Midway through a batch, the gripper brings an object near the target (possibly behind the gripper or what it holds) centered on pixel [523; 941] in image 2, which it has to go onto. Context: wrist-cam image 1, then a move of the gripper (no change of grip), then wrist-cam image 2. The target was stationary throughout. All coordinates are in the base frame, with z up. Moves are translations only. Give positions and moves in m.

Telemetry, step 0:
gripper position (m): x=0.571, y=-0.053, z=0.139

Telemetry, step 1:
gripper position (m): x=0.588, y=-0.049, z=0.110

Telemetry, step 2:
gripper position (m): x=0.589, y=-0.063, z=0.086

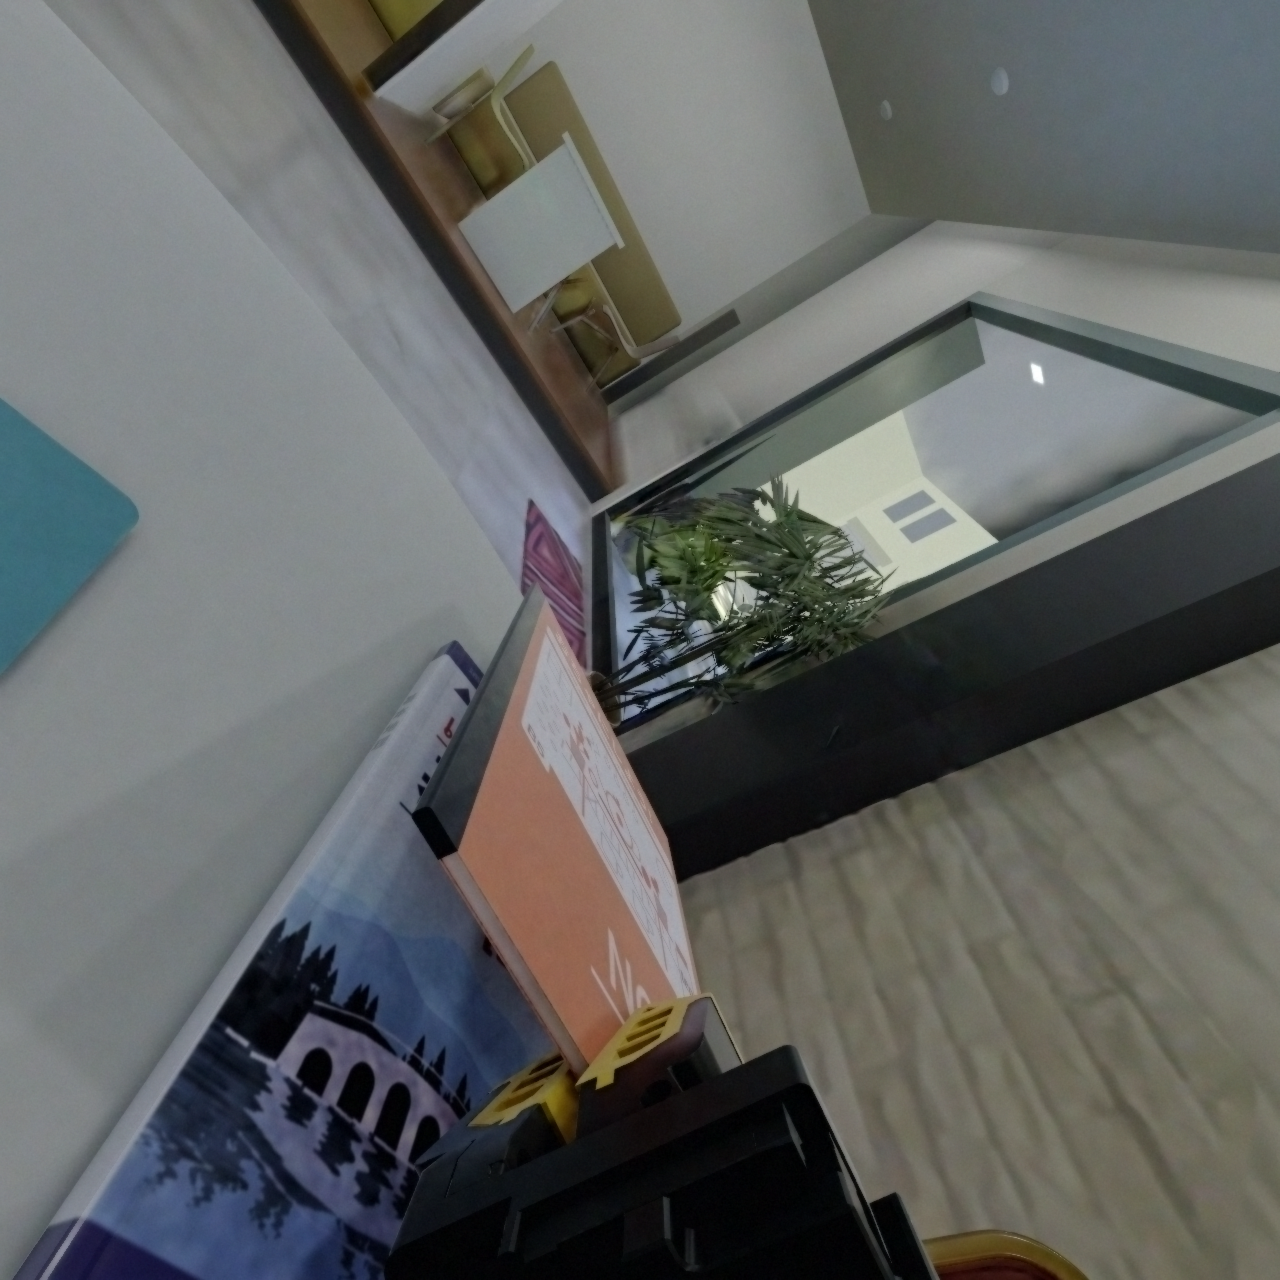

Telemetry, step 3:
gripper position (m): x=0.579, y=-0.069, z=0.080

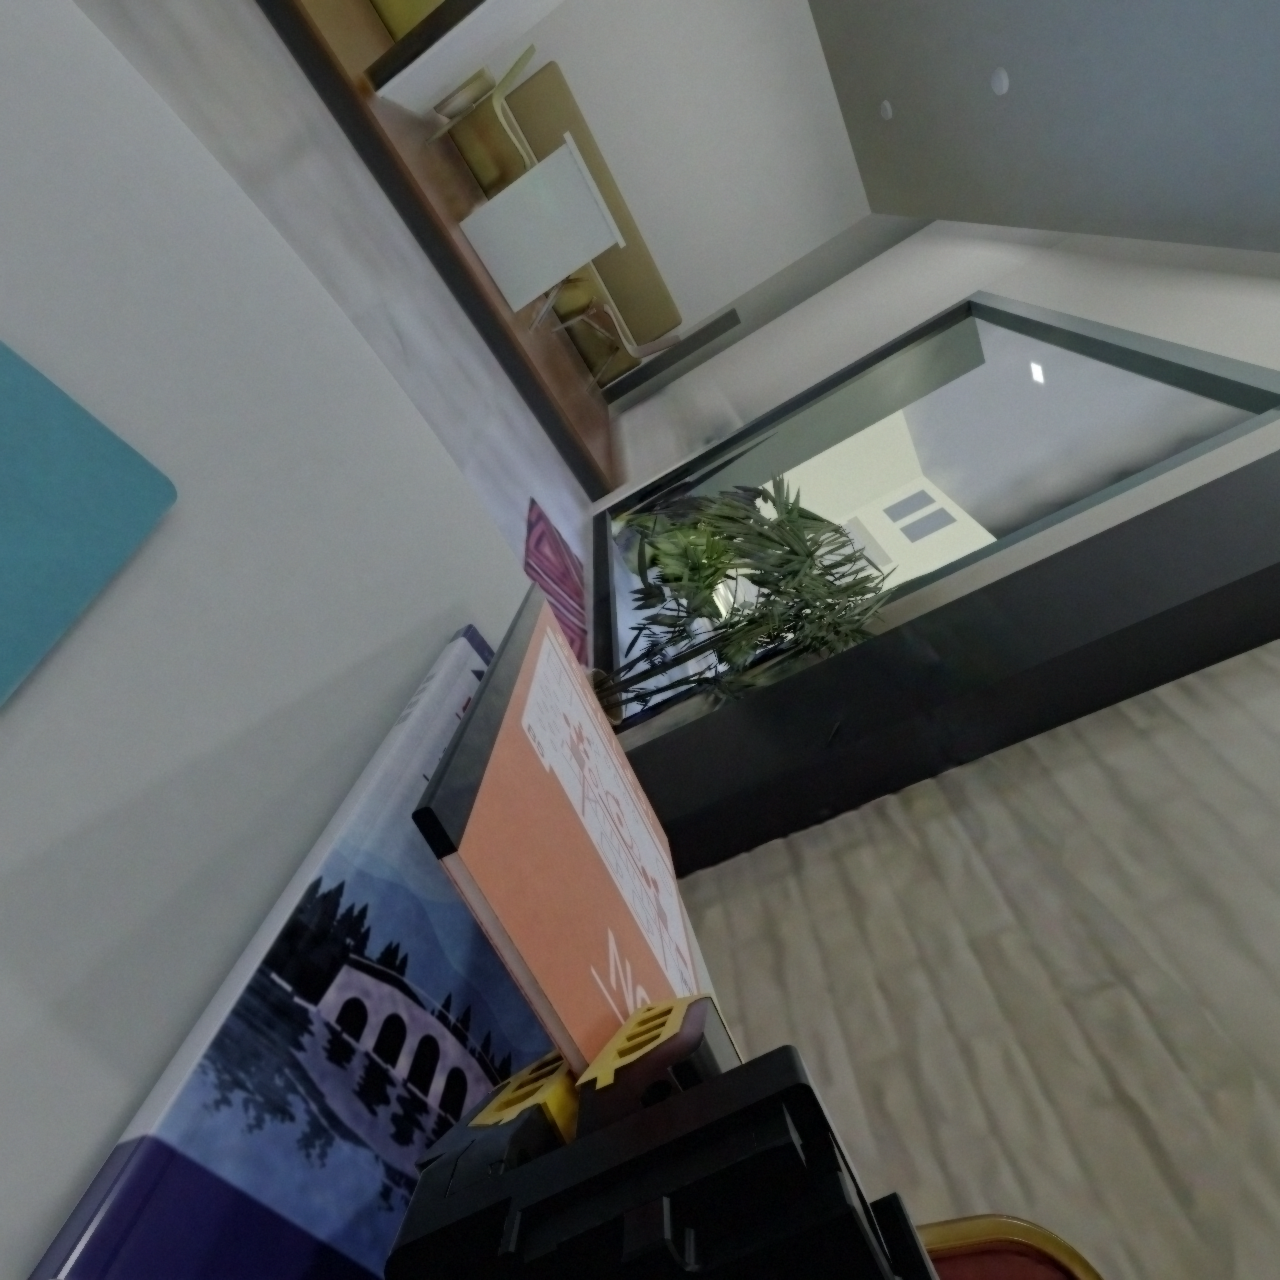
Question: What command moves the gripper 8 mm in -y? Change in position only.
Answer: x=0.000, y=-0.008, z=0.000
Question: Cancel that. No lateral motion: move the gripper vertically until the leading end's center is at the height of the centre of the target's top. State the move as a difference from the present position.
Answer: x=0.000, y=0.000, z=-0.046
